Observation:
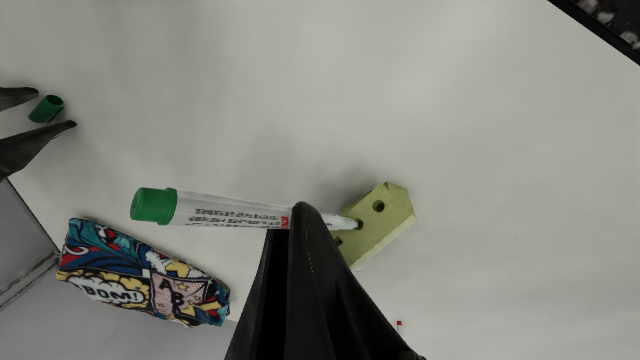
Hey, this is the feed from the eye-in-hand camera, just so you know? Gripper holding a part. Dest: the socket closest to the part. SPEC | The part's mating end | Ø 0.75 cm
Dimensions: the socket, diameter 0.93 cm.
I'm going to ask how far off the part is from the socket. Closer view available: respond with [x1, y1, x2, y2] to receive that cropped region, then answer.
[300, 170, 400, 270]
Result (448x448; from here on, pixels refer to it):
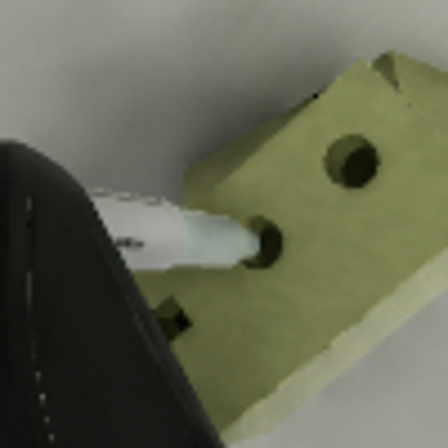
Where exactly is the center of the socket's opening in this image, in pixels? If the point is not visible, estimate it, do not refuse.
[257, 243]
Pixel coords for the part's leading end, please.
[258, 244]
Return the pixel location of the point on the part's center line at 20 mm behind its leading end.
[202, 239]
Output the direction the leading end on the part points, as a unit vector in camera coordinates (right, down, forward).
[0.59, 0.22, 0.78]
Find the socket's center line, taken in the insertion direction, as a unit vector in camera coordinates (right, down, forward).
[0.48, 0.27, 0.83]
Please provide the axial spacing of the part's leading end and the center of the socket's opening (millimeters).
1
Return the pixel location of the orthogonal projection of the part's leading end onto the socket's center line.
[256, 242]
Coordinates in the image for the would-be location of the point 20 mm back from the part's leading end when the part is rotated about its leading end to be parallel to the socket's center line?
[216, 233]
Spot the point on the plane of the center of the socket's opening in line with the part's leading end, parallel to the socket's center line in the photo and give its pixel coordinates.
[260, 245]
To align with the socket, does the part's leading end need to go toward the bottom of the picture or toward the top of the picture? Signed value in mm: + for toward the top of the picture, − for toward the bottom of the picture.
0
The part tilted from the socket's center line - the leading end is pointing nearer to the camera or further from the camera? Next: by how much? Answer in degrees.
6.1° nearer
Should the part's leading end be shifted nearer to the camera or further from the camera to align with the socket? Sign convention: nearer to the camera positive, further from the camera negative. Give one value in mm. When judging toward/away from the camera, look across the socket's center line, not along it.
-1
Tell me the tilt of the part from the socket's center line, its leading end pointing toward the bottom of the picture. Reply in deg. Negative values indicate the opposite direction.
-3.8
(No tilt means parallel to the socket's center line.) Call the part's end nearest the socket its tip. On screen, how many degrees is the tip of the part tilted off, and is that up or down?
3.8°, up
